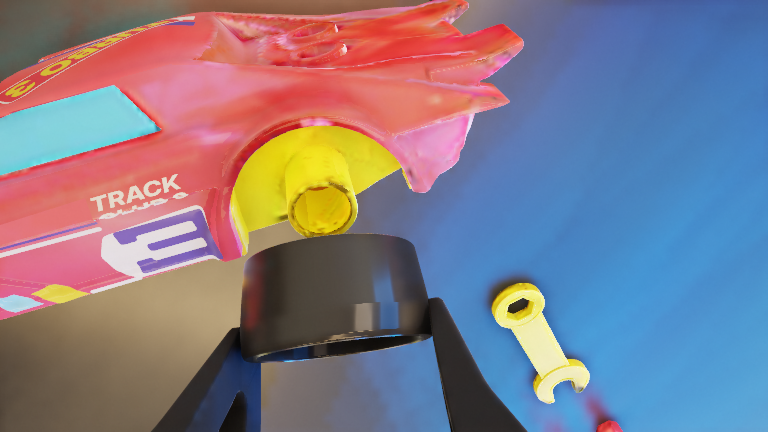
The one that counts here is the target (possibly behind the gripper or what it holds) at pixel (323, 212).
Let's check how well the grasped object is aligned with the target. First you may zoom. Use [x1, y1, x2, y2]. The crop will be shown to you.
[150, 150, 410, 410]
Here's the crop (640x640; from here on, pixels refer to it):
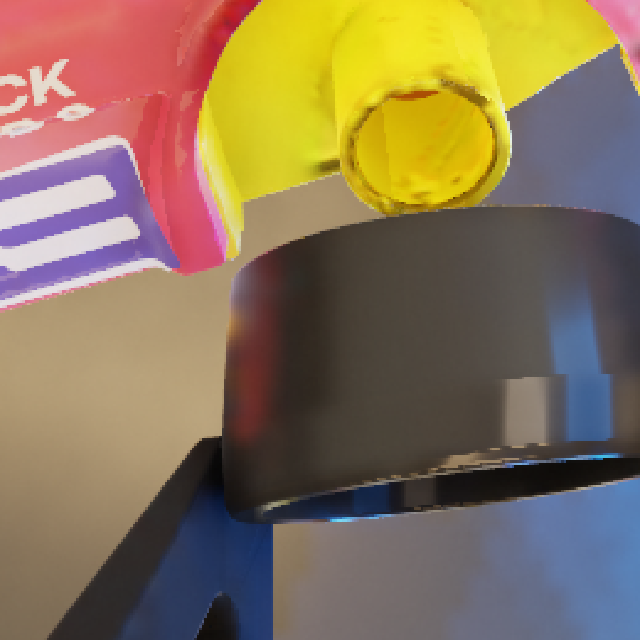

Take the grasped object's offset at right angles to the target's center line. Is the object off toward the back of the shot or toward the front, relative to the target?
Toward the back

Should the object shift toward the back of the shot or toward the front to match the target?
Toward the front

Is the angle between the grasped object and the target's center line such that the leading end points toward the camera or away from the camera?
toward
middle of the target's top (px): [426, 152]
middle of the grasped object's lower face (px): [445, 269]
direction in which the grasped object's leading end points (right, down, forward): [-0.13, -0.94, 0.32]
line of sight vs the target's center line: 33°
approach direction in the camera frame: [-0.19, -0.54, 0.82]
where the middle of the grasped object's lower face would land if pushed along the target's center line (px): [430, 177]
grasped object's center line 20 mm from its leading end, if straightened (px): [468, 401]
